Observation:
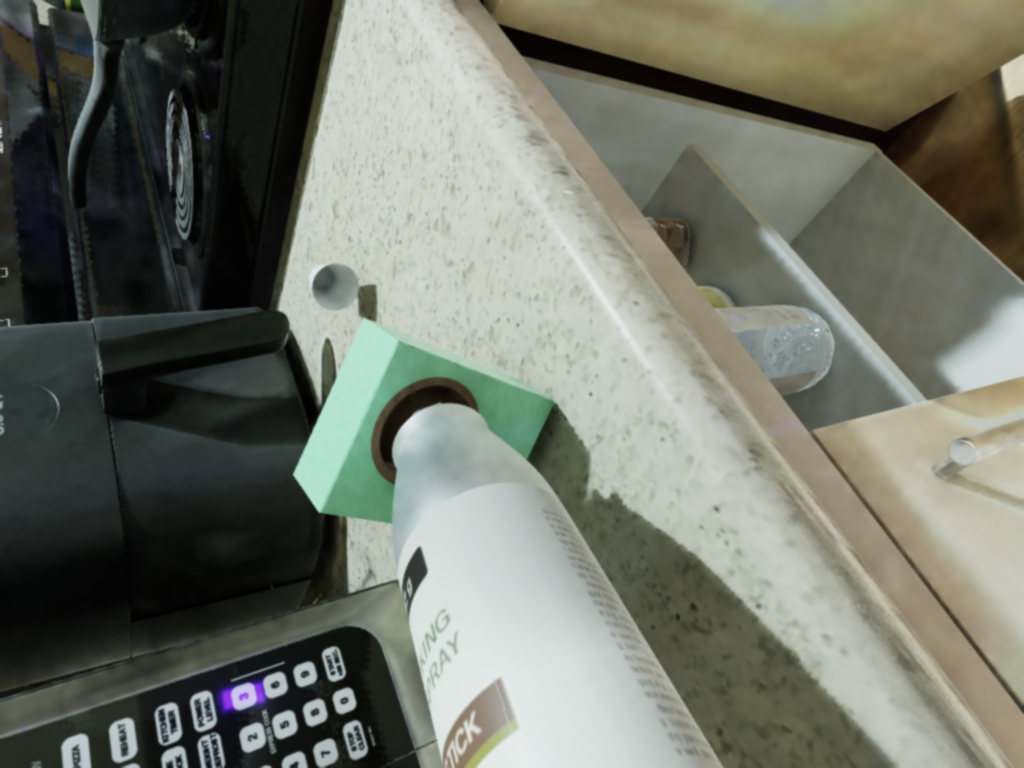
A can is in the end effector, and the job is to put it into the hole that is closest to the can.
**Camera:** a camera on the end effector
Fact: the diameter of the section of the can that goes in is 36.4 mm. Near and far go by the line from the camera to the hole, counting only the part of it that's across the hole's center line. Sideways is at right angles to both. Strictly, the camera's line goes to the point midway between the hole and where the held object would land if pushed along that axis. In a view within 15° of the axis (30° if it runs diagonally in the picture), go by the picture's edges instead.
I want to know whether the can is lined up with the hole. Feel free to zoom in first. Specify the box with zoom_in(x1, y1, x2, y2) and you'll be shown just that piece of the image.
zoom_in(190, 158, 800, 768)
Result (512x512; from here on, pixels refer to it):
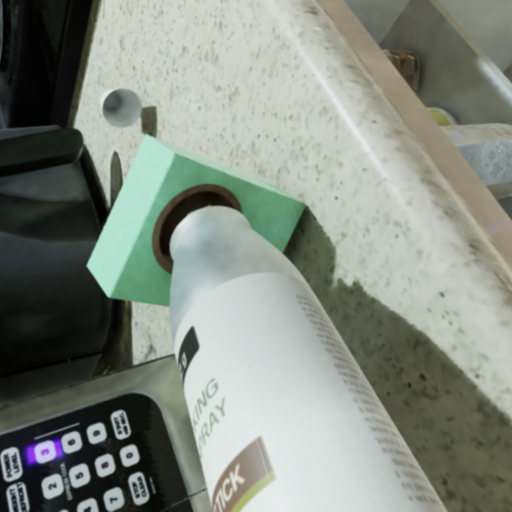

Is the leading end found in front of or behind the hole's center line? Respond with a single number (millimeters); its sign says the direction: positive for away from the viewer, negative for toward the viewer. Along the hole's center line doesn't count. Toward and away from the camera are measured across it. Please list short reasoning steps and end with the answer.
Leading end at (205, 229), hole at (199, 231)
Gap along the axis ≈ 8.6 mm
Pushed straight in, it lands at (197, 222)
Its miss has a component of 8.4 px toward the viewer
Scale that way ≈ 1.71 px/mm
Offset = 8.4 / 1.71 = 4.9 mm
Final answer: -4.9

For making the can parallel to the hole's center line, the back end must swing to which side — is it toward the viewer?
no

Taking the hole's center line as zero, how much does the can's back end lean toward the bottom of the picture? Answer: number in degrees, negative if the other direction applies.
16

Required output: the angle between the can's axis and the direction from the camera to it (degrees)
36

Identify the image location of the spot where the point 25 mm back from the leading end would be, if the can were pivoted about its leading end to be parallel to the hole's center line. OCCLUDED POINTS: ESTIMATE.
(234, 253)
